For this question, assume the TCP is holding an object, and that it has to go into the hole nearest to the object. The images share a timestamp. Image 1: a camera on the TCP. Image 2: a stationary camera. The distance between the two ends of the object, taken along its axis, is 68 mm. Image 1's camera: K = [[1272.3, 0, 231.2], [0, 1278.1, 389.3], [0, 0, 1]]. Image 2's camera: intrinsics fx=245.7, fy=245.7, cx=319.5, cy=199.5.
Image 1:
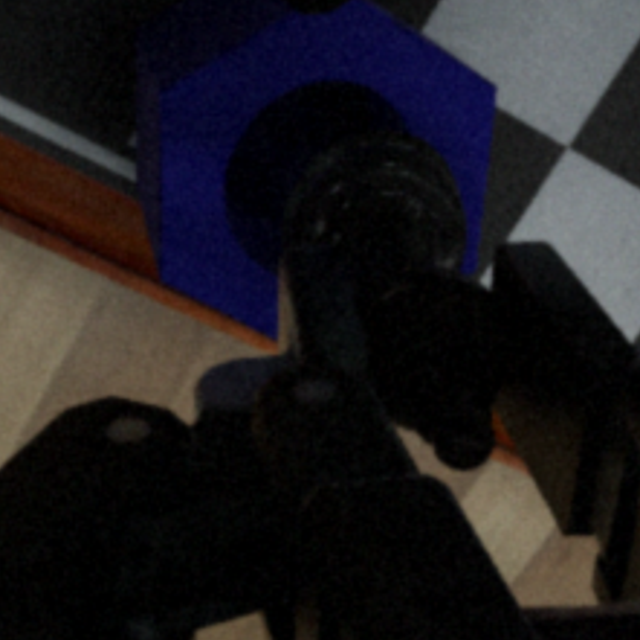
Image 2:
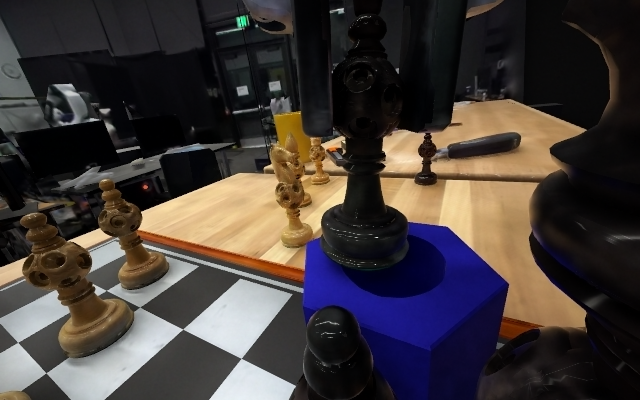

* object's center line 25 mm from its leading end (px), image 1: (401, 287)
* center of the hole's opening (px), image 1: (326, 186)
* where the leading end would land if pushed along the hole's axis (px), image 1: (370, 216)
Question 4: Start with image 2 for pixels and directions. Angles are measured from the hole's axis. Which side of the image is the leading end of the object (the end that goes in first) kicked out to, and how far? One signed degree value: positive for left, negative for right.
5°
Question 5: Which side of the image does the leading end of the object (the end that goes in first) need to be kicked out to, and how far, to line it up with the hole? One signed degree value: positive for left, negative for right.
-5°
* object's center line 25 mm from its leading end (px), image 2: (363, 168)
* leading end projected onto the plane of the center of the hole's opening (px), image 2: (361, 251)
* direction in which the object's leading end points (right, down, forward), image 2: [0.02, 0.94, 0.33]
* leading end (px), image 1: (375, 222)
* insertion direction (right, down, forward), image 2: [0.12, 0.92, 0.37]
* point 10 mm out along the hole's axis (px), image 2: (387, 230)
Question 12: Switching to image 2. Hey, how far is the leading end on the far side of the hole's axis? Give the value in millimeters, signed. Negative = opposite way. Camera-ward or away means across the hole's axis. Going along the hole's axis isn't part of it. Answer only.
3.5
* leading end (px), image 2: (361, 243)
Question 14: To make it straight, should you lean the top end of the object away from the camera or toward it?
toward
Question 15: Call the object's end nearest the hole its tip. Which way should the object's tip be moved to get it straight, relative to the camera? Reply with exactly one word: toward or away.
away
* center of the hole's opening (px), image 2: (388, 258)
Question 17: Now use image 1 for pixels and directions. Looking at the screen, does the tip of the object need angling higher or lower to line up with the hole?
Lower
